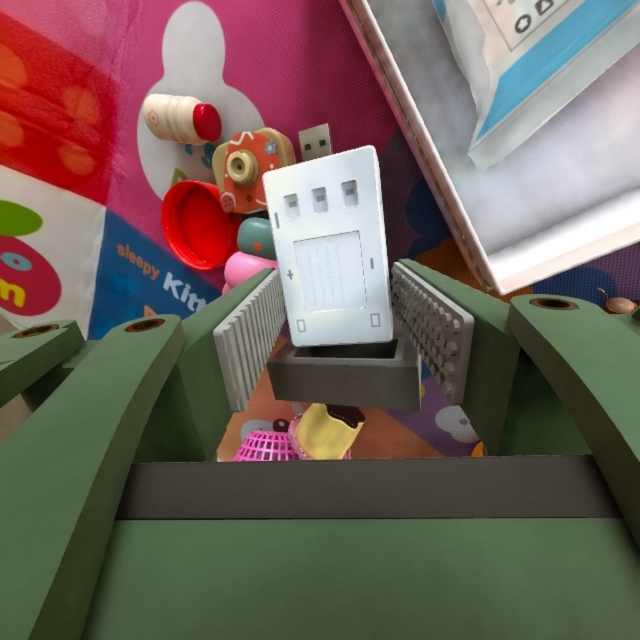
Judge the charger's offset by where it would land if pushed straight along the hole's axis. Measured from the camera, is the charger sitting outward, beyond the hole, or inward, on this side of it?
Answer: Outward
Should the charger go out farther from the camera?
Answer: No
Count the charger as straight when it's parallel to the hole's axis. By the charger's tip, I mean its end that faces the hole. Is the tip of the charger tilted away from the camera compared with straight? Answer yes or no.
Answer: no
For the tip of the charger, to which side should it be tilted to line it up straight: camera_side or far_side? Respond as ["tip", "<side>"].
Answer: ["tip", "far_side"]
